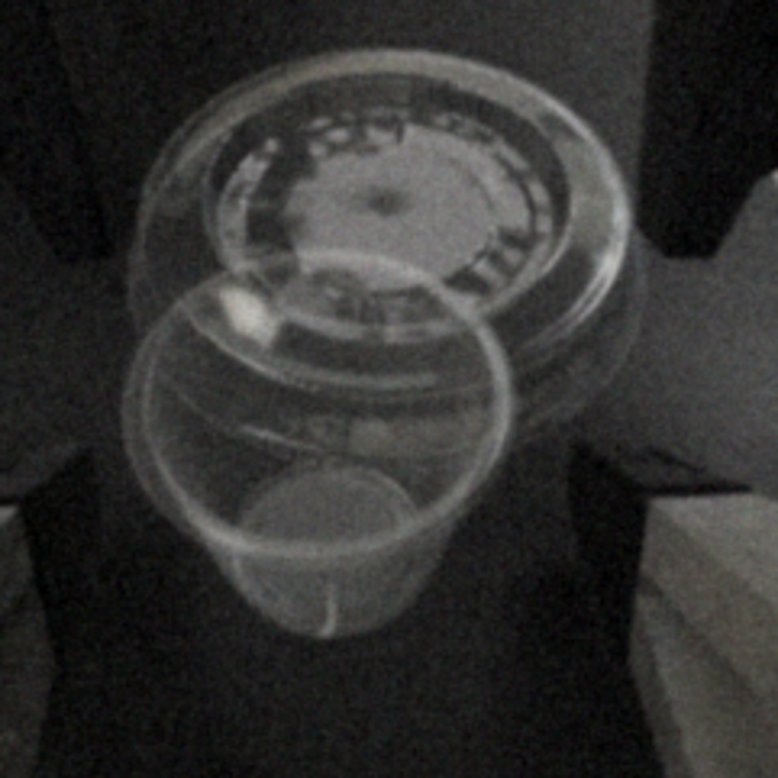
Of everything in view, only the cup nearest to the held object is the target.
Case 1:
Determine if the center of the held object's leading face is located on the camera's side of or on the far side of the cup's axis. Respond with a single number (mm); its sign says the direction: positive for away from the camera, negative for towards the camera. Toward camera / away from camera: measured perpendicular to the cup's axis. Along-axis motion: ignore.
-5
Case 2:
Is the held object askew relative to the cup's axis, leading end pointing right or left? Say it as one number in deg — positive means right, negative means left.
-1
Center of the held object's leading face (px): (387, 252)
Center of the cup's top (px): (317, 389)
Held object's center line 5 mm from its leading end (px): (387, 213)
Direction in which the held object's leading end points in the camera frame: [0.00, 0.65, 0.76]
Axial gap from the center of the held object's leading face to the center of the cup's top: 27 mm
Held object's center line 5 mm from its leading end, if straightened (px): (387, 213)
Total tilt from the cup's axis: 1 degree
